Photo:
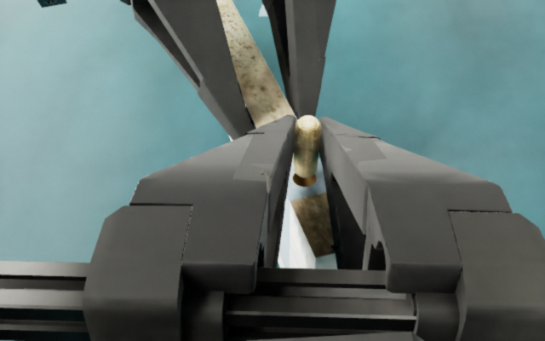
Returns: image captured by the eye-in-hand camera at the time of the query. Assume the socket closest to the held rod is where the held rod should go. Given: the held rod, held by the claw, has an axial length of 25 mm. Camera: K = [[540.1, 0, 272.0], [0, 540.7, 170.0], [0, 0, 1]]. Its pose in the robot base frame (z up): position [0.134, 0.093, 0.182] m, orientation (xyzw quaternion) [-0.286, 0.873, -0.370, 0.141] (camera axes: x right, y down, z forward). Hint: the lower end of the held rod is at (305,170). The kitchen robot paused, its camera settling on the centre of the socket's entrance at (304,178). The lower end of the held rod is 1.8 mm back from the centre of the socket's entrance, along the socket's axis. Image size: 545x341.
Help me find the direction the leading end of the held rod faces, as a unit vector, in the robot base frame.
[0.15, -0.15, -0.98]

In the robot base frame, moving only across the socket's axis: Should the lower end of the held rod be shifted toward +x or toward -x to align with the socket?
-x

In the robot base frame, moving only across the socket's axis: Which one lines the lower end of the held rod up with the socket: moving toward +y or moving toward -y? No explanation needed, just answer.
+y

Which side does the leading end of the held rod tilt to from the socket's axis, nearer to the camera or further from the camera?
Further

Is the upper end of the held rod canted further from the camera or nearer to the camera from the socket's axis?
Nearer

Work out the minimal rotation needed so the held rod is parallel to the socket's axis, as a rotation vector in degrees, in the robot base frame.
[9, 8, 0]

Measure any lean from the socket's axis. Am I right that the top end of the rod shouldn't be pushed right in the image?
Yes

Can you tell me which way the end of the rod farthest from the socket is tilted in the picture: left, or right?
Right

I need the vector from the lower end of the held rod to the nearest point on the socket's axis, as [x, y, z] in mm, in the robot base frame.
[-1.1, 1.8, 0.0]

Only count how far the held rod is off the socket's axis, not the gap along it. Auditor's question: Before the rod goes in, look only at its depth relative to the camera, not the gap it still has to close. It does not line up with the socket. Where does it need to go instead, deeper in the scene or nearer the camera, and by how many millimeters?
Nearer the camera, 2 mm

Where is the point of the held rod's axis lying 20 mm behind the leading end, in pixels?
(307,133)

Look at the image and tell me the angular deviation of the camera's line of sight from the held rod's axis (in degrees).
35°

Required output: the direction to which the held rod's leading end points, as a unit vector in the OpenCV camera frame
[0.01, 0.57, 0.82]

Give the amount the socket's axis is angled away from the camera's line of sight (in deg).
46°

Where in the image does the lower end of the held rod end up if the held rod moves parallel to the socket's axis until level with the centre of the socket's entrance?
(305,173)

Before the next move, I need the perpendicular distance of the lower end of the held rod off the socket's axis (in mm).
2 mm

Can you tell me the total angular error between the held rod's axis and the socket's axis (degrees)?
12°
